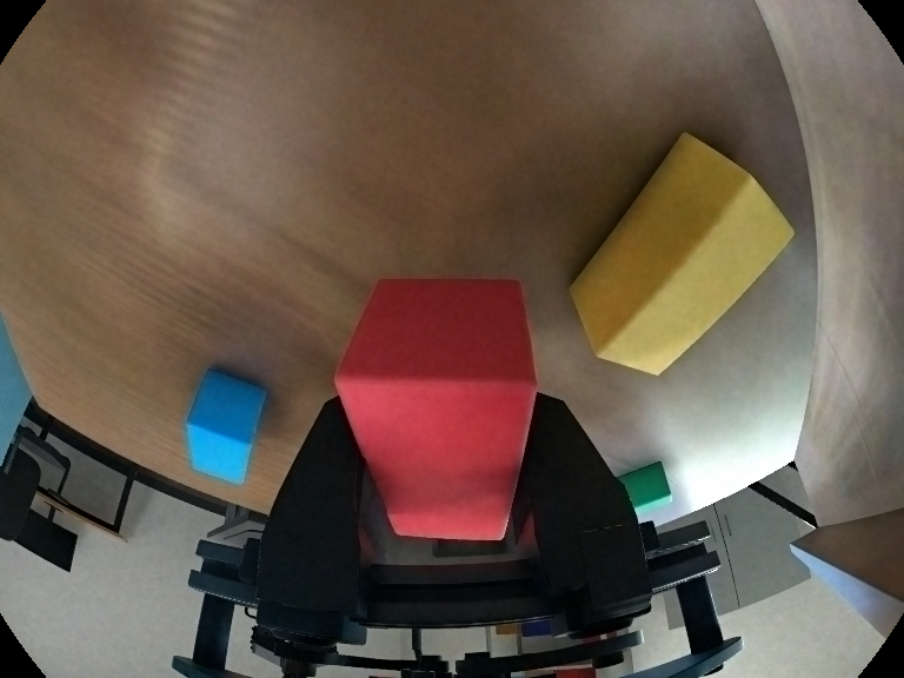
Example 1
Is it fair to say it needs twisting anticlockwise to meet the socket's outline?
Yes
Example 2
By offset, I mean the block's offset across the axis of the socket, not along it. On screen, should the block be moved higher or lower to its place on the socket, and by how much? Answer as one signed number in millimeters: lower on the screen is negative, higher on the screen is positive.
+1 mm
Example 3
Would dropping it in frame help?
No
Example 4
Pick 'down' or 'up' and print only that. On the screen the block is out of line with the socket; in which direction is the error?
down
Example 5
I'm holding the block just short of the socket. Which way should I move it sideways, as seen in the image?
Right.
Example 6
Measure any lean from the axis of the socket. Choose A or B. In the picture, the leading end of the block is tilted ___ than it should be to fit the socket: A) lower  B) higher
A
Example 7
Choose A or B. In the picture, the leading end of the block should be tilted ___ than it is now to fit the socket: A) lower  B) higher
B
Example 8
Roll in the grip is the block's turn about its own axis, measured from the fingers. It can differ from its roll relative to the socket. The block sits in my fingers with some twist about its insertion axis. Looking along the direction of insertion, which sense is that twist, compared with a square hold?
Clockwise
